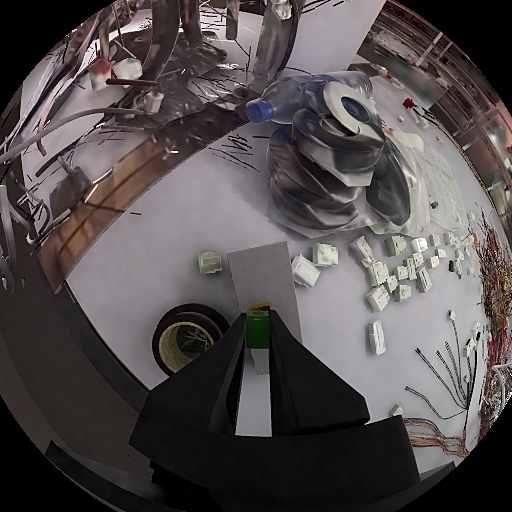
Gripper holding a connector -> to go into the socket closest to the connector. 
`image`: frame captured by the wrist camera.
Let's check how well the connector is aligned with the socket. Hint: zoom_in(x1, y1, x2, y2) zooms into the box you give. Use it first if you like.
zoom_in(210, 280, 310, 380)
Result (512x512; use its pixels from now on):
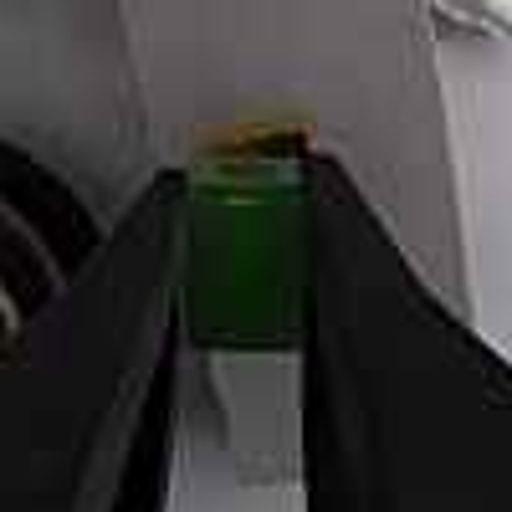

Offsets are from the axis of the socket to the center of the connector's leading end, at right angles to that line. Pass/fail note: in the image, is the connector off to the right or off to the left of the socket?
Off to the left

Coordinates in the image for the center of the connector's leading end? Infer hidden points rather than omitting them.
(244, 235)

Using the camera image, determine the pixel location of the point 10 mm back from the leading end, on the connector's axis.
(242, 278)

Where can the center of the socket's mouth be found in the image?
(268, 215)

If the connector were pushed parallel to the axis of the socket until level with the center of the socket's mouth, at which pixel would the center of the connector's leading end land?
(241, 199)

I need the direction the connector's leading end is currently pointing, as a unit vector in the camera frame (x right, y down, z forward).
[0.03, -0.14, 0.99]

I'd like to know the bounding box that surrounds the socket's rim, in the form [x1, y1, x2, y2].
[203, 129, 341, 294]

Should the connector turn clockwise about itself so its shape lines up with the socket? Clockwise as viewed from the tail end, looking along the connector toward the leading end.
No

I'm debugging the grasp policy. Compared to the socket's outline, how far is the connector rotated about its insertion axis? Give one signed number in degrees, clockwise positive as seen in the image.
11°

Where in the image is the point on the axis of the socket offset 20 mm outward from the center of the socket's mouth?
(280, 298)

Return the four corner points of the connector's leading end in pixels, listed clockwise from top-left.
(183, 153), (306, 155), (301, 310), (186, 308)

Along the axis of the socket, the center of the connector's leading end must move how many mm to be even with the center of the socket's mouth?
9.4 mm

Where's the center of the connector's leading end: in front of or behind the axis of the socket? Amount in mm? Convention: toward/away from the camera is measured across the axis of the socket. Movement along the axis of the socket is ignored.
In front, 2.6 mm

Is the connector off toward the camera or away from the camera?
toward the camera

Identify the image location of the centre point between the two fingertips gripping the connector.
(245, 202)
